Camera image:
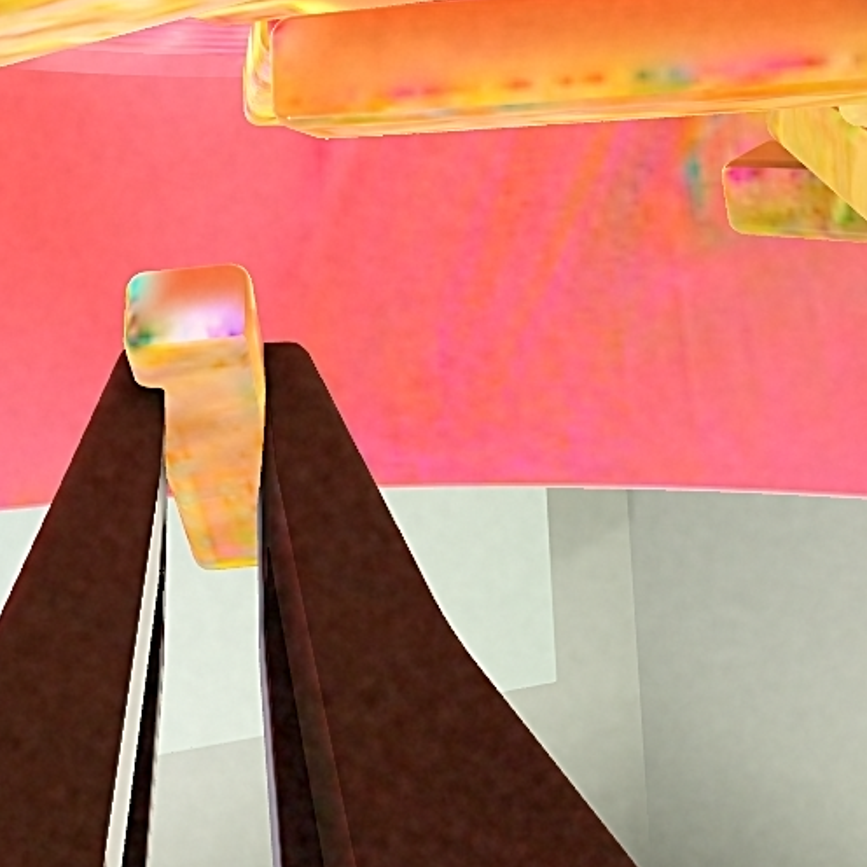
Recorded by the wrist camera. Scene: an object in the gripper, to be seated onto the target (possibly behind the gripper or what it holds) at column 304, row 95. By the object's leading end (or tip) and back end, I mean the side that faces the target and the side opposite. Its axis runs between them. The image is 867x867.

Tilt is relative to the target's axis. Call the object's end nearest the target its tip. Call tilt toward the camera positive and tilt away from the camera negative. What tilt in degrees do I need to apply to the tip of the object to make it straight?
+35.1°

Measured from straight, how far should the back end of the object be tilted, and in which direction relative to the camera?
35.1°, away from the camera

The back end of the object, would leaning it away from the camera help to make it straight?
Yes

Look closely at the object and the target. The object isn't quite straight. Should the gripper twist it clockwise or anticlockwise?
clockwise

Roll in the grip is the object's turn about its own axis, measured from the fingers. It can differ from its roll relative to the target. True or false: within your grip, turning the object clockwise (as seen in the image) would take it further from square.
False

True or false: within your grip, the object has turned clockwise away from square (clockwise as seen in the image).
False

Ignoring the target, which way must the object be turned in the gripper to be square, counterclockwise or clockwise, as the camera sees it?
It must be turned clockwise in the gripper.

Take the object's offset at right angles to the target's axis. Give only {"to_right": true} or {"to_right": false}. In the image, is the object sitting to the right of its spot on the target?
{"to_right": false}

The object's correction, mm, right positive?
7.9 mm

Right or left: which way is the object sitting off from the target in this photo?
left
